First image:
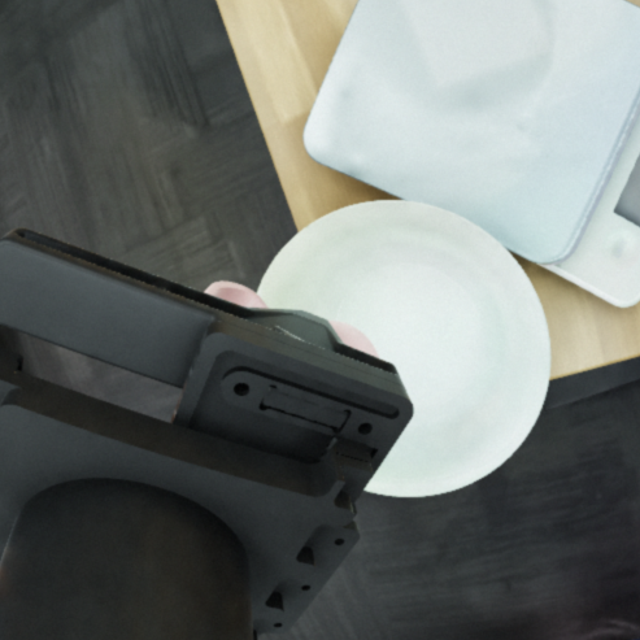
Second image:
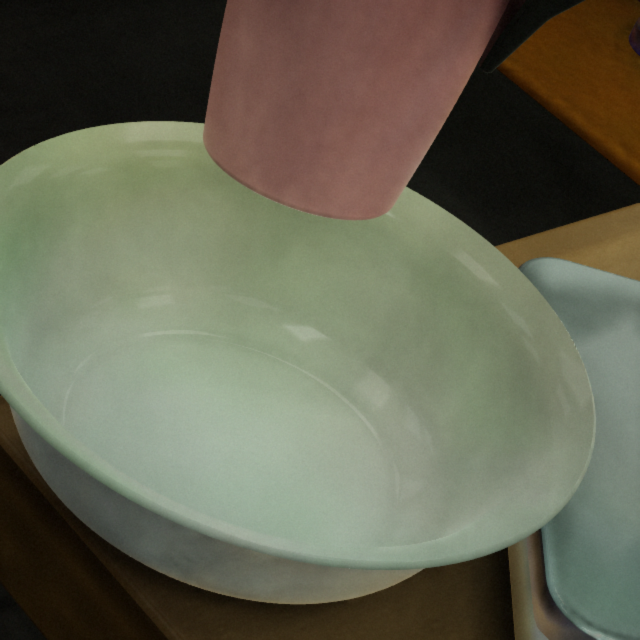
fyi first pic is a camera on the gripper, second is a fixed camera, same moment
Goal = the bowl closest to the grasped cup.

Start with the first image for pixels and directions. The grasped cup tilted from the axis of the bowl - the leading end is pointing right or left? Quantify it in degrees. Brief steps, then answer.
Leading end at (336, 371)
10 mm back along its center line: (326, 376)
If it were straight, that would be at (329, 378)
The difference has a component of 3.3 px left
At about 2.14 px/mm, that's 3.3 / 2.14 = 1.5 mm
Its tail end leans asin(1.5 / 10) = 9° that way, so its leading end points right
Answer: right, 9°
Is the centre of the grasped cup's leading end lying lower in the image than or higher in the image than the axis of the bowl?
higher
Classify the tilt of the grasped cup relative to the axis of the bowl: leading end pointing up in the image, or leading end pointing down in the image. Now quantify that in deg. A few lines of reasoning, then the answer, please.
Leading end at (336, 371)
10 mm back along its center line: (326, 376)
If it were straight, that would be at (329, 378)
The difference has a component of 2.0 px up in the image
At about 2.12 px/mm, that's 2.0 / 2.12 = 0.9 mm
Its tail end leans asin(0.9 / 10) = 5° that way, so its leading end points down in the image
Answer: down, 5°
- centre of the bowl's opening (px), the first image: (390, 360)
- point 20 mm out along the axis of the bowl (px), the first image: (381, 373)
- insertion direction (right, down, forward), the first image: [0.28, -0.28, 0.92]
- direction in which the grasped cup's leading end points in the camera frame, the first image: [0.43, -0.17, 0.89]
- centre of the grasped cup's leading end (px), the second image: (297, 173)
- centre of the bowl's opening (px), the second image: (284, 316)
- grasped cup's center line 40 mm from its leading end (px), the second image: (355, 18)
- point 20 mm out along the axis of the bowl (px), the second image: (310, 251)
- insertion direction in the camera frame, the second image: [-0.31, 0.76, 0.58]
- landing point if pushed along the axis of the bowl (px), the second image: (262, 264)
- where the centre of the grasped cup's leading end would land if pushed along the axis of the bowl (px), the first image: (353, 354)
